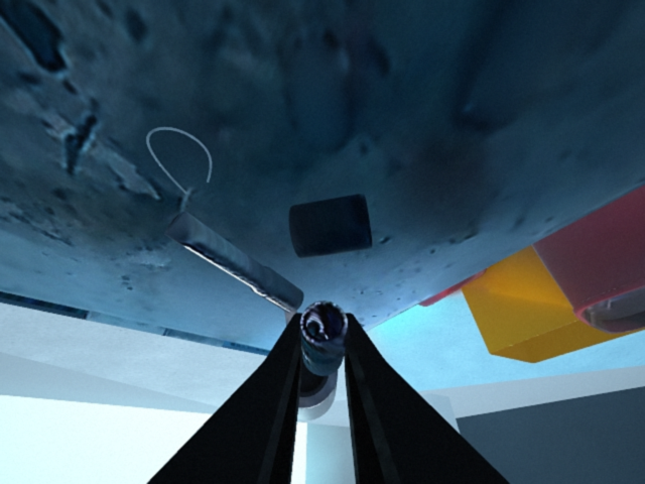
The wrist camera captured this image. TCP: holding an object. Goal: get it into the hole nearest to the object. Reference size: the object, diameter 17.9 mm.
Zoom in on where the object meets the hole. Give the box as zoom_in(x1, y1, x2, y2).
zoom_in(250, 320, 400, 470)
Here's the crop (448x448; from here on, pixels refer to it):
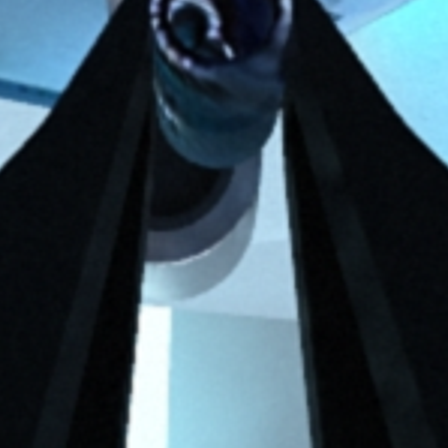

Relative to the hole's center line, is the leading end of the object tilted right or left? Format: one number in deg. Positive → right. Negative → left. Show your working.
Leading end at [218, 102]
30 mm back along its center line: [220, 13]
If it were straight, that would be at [216, 12]
The difference has a component of 4.2 px right
At about 8.39 px/mm, that's 4.2 / 8.39 = 0.5 mm
Its back end leans asin(0.5 / 30) = 1° that way, so its leading end points left
Answer: -1

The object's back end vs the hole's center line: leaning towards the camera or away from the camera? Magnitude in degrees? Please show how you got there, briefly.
If it were straight, the object would be seen about 19° from end-on
It's seen about 19° from end-on
Its back end leans 19 - 19 = 0°
Answer: 0 degrees

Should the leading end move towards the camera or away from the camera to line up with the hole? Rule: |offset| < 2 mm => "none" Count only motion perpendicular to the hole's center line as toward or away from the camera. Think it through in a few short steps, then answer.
Leading end at [218, 102], hole at [165, 150]
Gap along the axis ≈ 47.6 mm
Pushed straight in, it lands at [219, 189]
Its miss has a component of 47.4 px towards the camera
Scale that way ≈ 5.51 px/mm
Offset = 47.4 / 5.51 = 8.6 mm
Answer: Away

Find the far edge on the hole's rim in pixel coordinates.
[160, 91]

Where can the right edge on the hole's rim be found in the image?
[223, 141]

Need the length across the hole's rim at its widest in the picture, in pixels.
126 px

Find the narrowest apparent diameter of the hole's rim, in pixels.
115 px

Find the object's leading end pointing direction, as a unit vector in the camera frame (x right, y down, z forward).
[-0.01, 0.68, 0.74]
